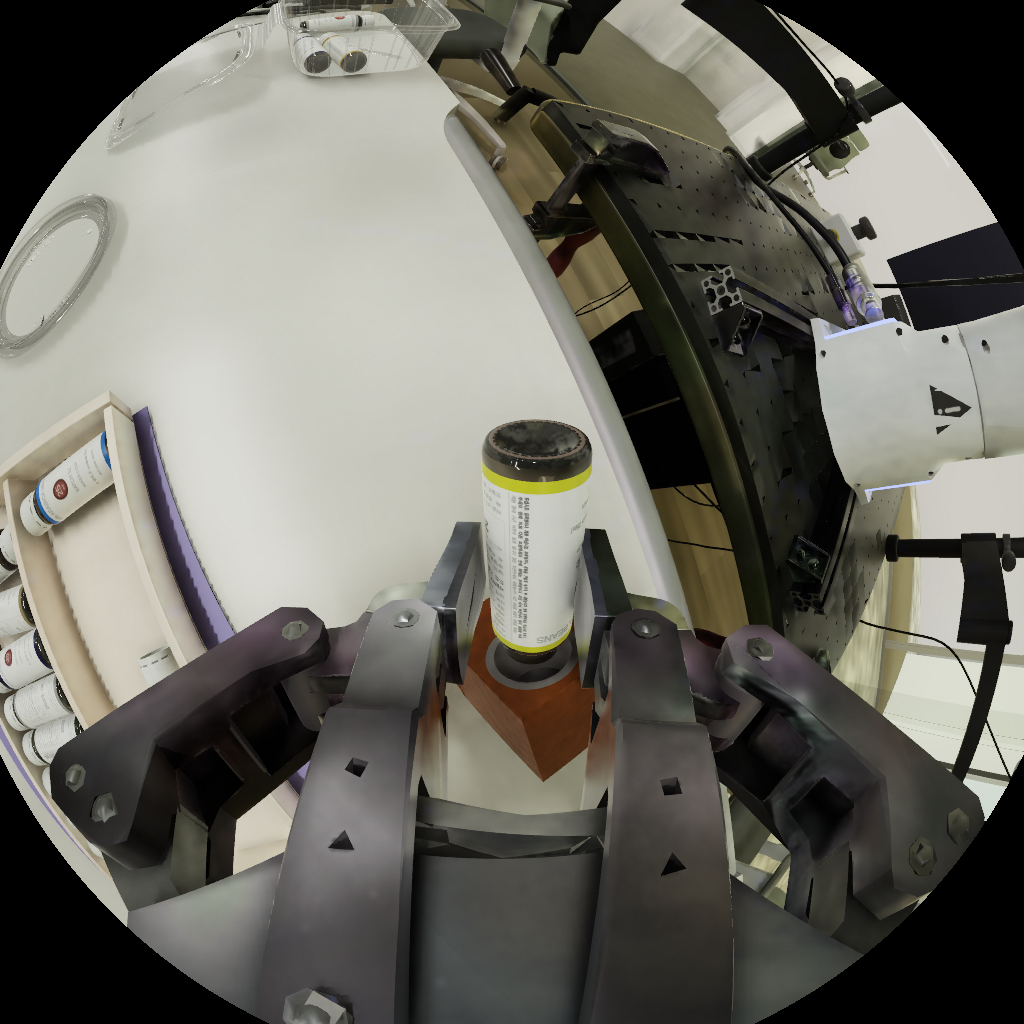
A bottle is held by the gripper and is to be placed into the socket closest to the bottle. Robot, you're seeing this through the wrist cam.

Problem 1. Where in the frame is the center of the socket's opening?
(532, 651)

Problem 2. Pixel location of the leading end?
(531, 641)

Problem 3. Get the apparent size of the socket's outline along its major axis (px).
79

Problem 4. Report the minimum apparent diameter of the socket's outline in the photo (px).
56

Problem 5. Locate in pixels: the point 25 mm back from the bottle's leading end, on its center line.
(533, 588)

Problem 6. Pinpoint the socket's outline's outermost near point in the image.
(539, 681)

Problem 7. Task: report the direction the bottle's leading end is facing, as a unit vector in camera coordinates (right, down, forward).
[0.01, 0.82, 0.57]

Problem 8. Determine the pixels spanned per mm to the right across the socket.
3.0

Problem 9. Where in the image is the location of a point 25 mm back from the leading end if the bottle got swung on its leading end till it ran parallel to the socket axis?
(517, 580)

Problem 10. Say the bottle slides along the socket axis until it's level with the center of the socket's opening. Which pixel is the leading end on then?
(533, 652)

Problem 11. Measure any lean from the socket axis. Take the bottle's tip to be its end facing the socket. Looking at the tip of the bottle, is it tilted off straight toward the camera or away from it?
Away

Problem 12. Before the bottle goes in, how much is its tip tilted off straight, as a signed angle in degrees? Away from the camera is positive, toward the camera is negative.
+9.8°

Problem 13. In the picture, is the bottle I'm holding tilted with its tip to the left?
Yes

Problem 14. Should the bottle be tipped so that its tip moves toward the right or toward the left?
Its tip should move toward the right.
